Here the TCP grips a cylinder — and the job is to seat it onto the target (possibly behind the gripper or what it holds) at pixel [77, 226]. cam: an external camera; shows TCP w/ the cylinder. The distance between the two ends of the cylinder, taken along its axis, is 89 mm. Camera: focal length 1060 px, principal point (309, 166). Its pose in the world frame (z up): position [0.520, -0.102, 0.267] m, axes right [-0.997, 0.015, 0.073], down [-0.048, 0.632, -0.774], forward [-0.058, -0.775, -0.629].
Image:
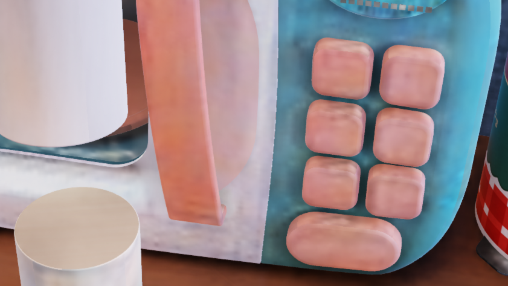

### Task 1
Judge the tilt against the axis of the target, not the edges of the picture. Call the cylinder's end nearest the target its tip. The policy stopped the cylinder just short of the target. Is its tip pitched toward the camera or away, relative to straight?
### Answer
Its tip is pitched toward the camera.

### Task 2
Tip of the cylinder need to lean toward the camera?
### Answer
No

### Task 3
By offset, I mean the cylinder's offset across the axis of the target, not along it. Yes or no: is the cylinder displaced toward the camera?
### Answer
No

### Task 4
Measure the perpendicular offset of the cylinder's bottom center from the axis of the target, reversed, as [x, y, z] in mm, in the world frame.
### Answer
[-2.4, 3.8, 0.0]

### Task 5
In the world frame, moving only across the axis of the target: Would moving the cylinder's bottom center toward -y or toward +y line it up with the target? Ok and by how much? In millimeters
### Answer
+y, 3.8 mm

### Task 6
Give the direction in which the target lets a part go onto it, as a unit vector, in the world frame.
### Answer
[0.00, 0.00, -1.00]

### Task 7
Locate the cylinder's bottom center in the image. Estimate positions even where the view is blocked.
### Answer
(60, 116)

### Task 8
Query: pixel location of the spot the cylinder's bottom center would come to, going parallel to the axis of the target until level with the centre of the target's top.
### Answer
(69, 214)
